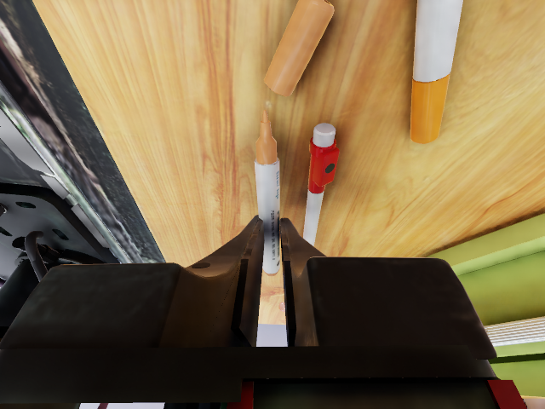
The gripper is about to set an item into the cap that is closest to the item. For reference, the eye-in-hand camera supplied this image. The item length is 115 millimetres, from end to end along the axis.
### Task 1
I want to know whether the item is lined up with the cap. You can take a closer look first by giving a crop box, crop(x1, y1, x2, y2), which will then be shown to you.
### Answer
crop(210, 60, 330, 180)
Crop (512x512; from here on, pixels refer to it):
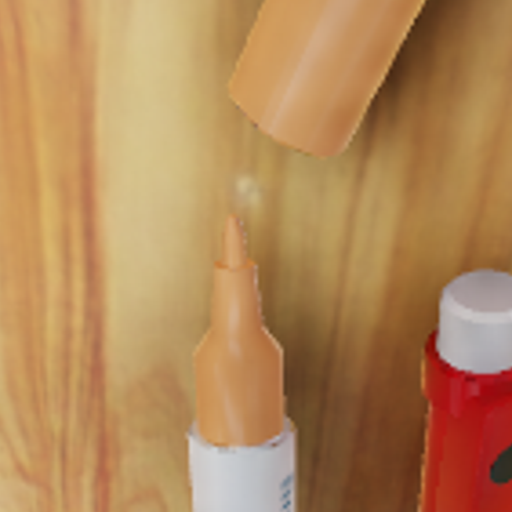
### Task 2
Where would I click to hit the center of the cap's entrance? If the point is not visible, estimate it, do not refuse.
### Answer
(286, 119)
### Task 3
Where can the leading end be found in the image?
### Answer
(232, 214)
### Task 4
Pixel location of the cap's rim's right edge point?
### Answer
(335, 149)
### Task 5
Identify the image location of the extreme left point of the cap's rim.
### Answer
(236, 90)
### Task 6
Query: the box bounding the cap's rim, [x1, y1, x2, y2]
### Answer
[235, 85, 335, 155]
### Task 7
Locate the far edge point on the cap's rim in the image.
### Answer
(295, 101)
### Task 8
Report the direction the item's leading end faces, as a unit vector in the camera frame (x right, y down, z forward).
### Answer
[-0.02, -0.79, -0.61]
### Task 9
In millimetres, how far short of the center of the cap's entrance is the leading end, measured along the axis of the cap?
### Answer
10.8 mm
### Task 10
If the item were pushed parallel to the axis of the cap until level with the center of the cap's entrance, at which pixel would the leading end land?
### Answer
(278, 118)
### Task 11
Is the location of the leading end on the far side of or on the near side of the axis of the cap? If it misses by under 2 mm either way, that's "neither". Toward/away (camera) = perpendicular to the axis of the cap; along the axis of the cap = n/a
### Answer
neither
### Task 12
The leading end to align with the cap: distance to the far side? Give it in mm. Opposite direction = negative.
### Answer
0.8
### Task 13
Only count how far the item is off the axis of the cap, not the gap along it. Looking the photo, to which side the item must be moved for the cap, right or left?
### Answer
Right
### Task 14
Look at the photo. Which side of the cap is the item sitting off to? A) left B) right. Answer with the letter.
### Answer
A
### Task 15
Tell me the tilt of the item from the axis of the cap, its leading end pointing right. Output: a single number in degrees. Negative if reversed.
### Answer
-28
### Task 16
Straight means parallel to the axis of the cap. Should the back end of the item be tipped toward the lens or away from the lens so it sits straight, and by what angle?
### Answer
Away from the lens, 8°
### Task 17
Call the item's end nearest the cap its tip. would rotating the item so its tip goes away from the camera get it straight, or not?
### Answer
no
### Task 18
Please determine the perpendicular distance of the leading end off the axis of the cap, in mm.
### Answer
1.1
